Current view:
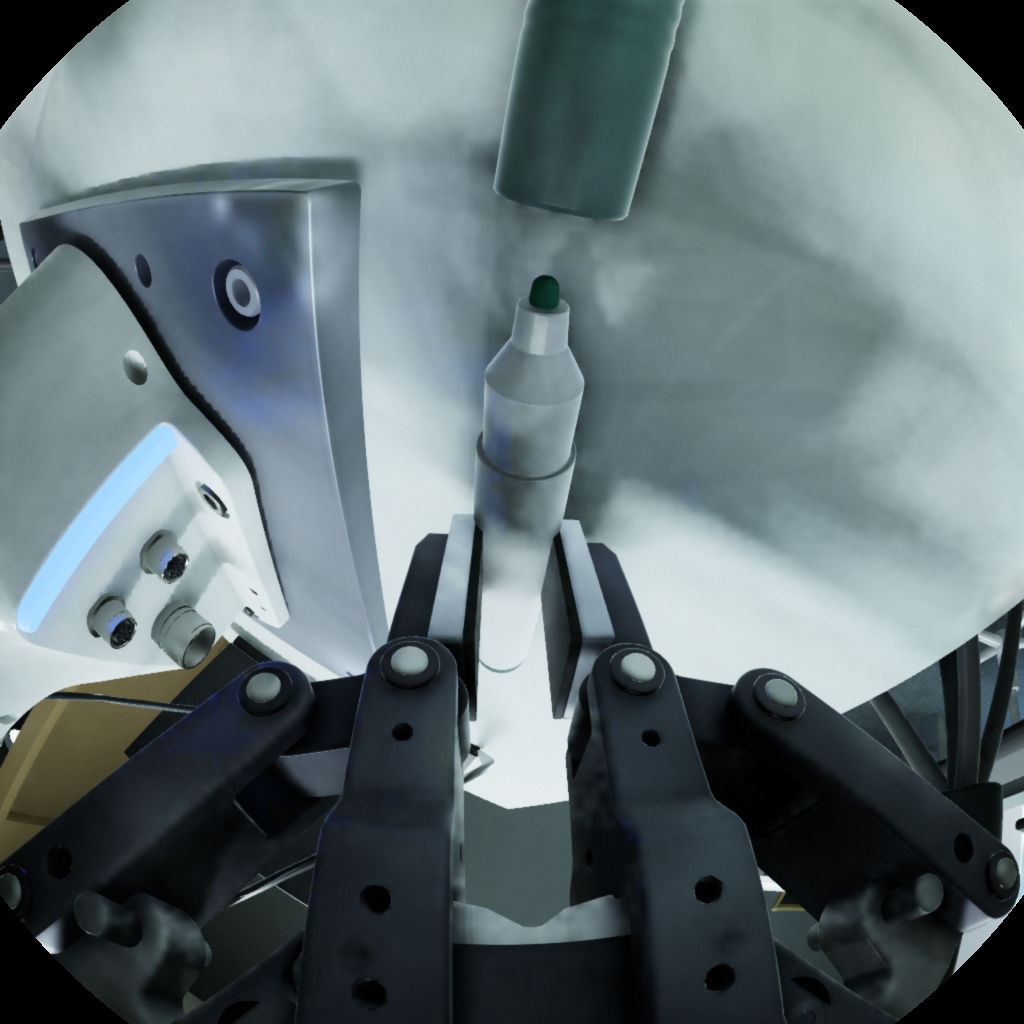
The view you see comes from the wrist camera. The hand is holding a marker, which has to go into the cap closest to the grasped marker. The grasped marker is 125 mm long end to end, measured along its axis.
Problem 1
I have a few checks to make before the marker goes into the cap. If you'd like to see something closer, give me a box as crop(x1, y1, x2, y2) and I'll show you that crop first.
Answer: crop(410, 150, 740, 480)
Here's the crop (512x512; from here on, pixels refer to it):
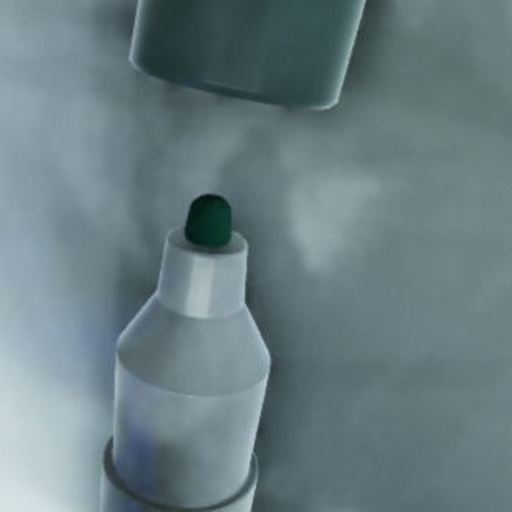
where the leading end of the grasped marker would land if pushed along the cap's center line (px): (236,85)
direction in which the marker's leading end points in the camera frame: [0.07, -0.63, -0.77]
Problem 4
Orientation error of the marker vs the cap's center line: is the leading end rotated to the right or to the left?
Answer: left
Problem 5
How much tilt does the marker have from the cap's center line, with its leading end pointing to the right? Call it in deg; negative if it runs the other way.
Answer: -5
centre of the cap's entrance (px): (233,79)
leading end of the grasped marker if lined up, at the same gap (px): (210,185)
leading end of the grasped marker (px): (212,196)
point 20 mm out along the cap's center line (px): (190,282)
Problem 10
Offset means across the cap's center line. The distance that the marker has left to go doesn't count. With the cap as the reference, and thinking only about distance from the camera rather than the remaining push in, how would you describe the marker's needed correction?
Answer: Further from the camera
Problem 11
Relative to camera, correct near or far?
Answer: Far
